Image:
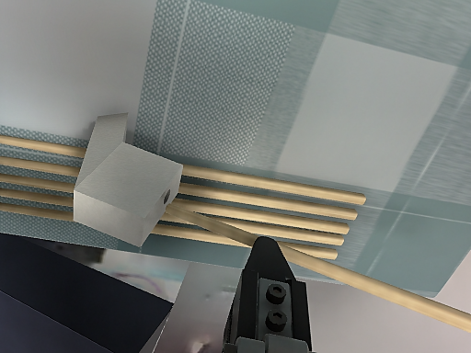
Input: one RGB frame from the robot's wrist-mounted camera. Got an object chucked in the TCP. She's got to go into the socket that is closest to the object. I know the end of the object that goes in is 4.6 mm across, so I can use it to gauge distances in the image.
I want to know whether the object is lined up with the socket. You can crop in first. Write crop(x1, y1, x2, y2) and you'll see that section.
crop(130, 170, 230, 270)
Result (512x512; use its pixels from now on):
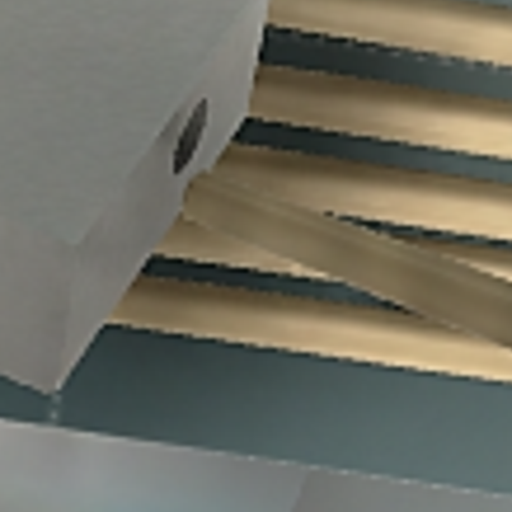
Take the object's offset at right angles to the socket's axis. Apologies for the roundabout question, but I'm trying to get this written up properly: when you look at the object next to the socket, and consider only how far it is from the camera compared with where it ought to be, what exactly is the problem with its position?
It's too close to the camera
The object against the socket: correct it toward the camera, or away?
away
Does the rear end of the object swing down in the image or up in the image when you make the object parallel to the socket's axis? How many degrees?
1° down
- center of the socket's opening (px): (190, 136)
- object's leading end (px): (188, 191)
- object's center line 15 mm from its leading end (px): (363, 258)
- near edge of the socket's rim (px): (182, 133)
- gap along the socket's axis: 2.1 mm
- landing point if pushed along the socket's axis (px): (163, 182)
